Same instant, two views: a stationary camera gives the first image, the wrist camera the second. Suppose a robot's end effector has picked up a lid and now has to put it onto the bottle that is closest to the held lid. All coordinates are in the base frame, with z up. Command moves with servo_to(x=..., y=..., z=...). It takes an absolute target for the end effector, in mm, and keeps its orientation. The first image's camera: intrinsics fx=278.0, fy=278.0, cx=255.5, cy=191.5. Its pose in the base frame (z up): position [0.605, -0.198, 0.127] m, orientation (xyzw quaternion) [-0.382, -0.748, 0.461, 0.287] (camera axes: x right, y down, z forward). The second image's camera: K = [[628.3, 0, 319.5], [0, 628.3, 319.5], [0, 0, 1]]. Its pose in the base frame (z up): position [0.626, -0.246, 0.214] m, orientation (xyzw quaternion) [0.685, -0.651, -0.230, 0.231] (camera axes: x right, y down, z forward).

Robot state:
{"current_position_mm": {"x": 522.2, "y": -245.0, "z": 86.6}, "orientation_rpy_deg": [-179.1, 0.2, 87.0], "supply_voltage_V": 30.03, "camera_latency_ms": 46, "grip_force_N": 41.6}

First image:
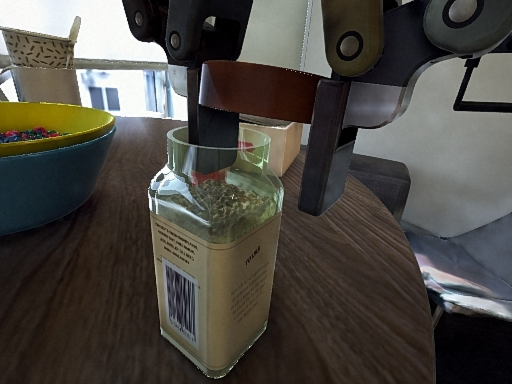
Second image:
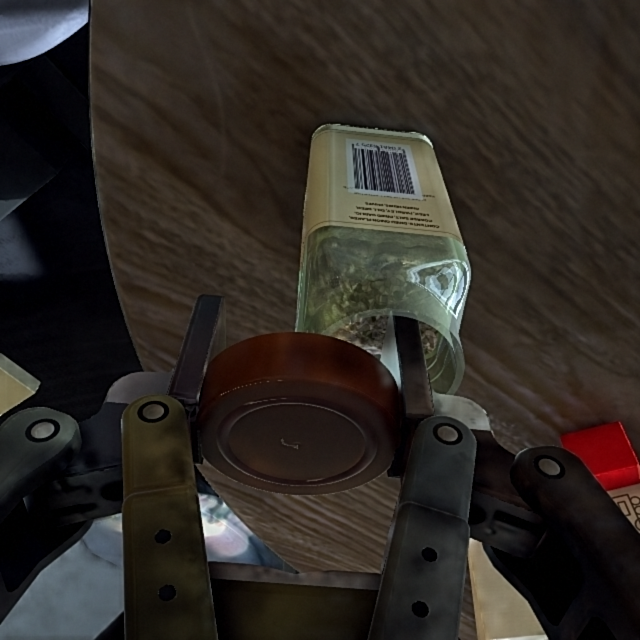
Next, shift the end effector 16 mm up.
servo_to(x=522.2, y=-245.0, z=102.6)

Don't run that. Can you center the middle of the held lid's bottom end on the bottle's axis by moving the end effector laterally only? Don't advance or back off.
servo_to(x=521.9, y=-264.8, z=86.6)
